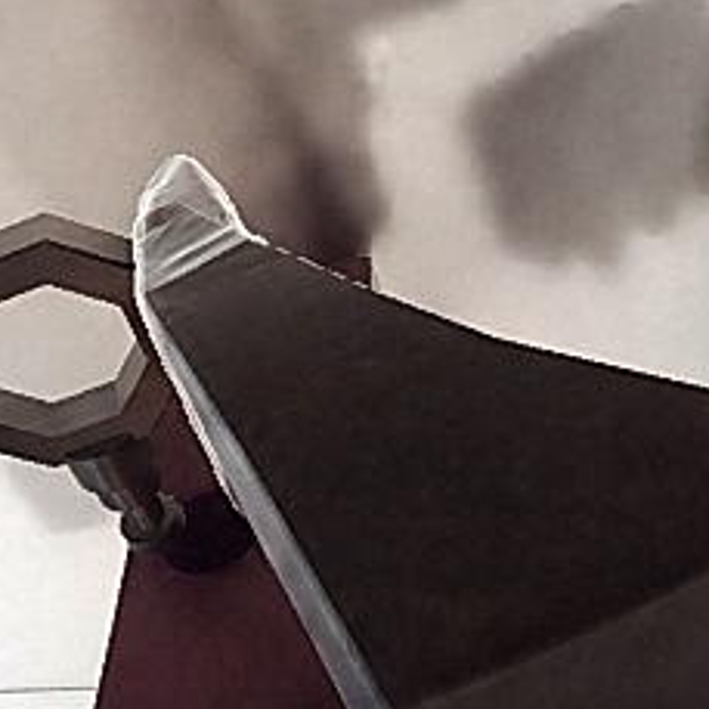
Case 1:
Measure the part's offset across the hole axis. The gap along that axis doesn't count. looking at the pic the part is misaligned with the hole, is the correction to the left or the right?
to the right
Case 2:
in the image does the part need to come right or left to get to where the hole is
right
